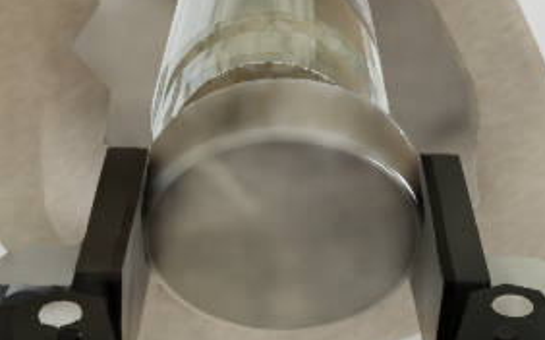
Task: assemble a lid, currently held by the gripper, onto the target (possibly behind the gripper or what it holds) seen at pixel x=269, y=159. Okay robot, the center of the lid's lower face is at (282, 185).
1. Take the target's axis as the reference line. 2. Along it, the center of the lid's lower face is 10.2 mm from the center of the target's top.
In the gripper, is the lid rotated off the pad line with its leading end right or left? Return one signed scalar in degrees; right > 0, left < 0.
0

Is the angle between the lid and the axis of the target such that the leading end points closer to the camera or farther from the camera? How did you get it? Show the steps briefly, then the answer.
If it were straight, the lid would be seen about 28° from end-on
It's seen about 43° from end-on
Its back end leans 43 - 28 = 15° farther from the camera, so its leading end points closer to the camera
So: Closer

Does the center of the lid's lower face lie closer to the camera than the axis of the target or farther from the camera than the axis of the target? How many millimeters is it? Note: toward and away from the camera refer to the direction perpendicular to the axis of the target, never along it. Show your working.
Leading end at (282, 185), target at (269, 159)
Gap along the axis ≈ 10.2 mm
Pushed straight on, it lands at (282, 157)
Its miss has a component of 2.2 px closer to the camera
Scale that way ≈ 5.24 px/mm
Offset = 2.2 / 5.24 = 0.4 mm
So: 0.4 mm closer

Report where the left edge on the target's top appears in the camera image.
(154, 157)

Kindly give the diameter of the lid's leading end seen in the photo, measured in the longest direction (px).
276

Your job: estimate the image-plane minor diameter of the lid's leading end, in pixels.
201

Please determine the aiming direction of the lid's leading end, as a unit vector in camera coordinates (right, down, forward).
[-0.01, -0.65, 0.76]

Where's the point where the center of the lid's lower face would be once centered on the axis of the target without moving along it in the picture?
(269, 187)

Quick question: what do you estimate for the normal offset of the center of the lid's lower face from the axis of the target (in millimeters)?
2.2
